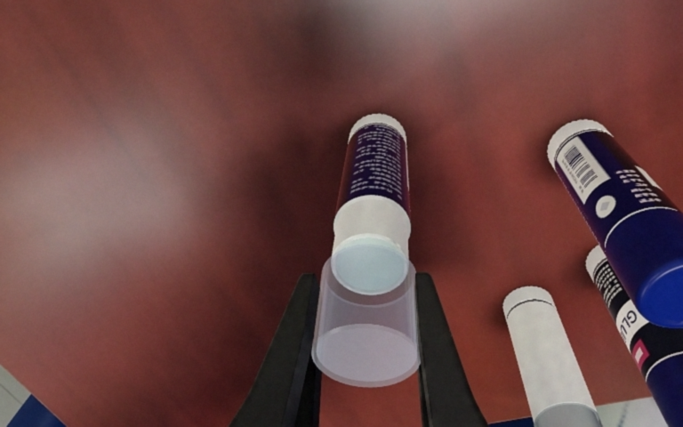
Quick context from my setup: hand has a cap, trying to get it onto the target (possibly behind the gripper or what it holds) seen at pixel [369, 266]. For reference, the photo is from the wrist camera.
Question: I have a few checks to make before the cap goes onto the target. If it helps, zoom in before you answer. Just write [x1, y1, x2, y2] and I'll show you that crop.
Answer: [250, 190, 480, 420]
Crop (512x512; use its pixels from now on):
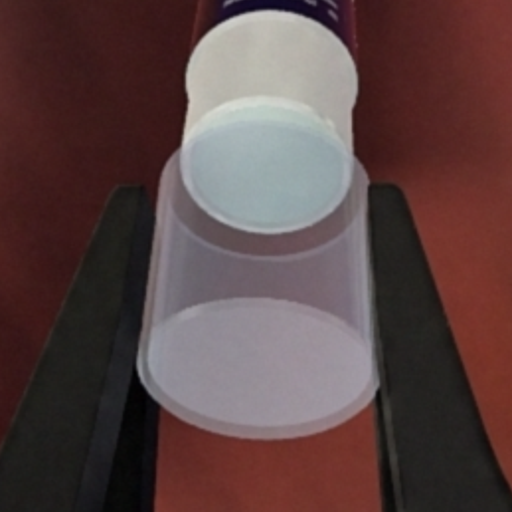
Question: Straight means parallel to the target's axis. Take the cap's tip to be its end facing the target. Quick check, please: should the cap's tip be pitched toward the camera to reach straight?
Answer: No
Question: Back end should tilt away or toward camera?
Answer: toward
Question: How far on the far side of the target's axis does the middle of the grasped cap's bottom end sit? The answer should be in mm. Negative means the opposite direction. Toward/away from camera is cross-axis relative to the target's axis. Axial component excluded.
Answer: -4.6
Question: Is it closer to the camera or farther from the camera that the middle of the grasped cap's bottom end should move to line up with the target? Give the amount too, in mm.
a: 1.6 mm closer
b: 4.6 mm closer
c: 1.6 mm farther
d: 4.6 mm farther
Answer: d
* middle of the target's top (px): (265, 169)
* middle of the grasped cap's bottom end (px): (264, 194)
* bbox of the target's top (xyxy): [180, 97, 353, 235]
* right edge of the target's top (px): (353, 175)
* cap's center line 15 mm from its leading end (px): (261, 298)
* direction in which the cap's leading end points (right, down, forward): [0.07, -0.66, 0.75]
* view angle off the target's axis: 38°
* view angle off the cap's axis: 48°
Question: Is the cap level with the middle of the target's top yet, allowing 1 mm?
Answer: no
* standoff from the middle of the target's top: 10.5 mm
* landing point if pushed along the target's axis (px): (267, 140)
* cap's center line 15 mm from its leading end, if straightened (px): (258, 284)
